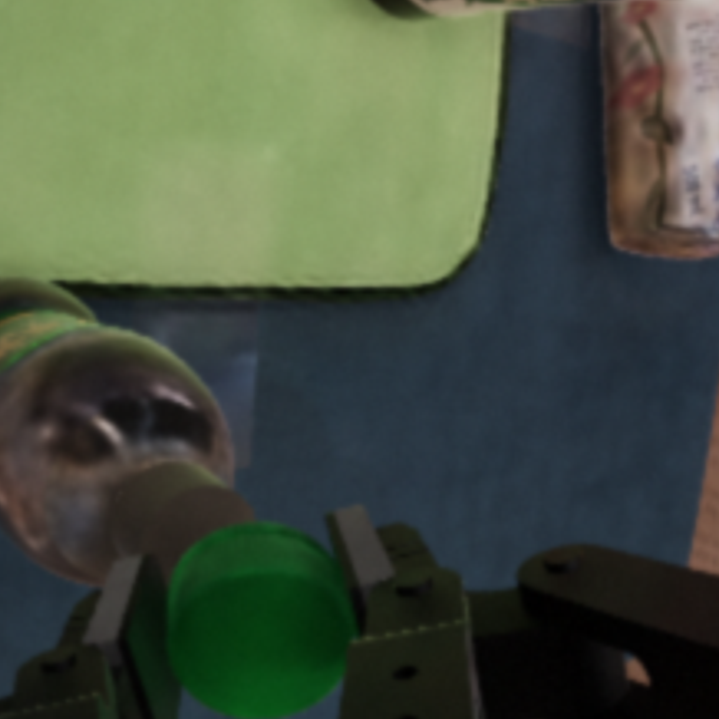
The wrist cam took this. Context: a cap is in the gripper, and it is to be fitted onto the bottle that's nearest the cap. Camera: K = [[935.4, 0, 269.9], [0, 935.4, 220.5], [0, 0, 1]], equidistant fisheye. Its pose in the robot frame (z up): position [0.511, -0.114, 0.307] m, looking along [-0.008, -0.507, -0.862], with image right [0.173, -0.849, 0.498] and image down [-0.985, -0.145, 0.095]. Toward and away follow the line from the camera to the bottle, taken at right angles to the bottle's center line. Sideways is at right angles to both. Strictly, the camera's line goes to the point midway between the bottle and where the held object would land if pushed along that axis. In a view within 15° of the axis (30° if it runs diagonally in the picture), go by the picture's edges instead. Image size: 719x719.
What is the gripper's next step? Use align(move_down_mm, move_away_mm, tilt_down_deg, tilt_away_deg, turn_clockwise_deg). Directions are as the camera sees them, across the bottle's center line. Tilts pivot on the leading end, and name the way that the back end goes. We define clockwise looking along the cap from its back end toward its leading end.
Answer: align(-0.4, 0.2, -20, 17, 0)
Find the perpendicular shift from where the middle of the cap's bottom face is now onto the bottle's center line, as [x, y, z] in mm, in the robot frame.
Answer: [0.2, -0.4, 0.0]
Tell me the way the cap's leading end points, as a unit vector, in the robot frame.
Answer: [0.10, -0.43, -0.90]
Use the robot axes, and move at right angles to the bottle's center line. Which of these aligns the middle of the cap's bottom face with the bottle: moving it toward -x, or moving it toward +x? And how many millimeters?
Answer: 0.2 mm +x
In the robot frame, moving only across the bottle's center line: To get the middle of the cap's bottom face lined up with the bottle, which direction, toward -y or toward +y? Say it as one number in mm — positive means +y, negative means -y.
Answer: -0.4
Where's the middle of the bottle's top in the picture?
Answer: [200, 546]
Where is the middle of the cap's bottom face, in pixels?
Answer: [256, 597]
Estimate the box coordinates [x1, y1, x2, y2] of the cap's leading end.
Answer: [168, 520, 344, 668]
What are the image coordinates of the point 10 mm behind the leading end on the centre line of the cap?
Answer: [259, 627]
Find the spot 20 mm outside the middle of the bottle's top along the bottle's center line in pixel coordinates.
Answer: [250, 589]
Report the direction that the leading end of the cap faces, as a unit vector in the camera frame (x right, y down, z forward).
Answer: [-0.06, -0.12, 0.99]
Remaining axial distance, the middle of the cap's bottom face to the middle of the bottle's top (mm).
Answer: 23.0 mm
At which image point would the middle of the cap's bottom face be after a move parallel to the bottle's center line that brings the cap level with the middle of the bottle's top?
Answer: [198, 547]
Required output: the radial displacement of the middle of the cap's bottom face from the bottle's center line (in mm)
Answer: 0.4
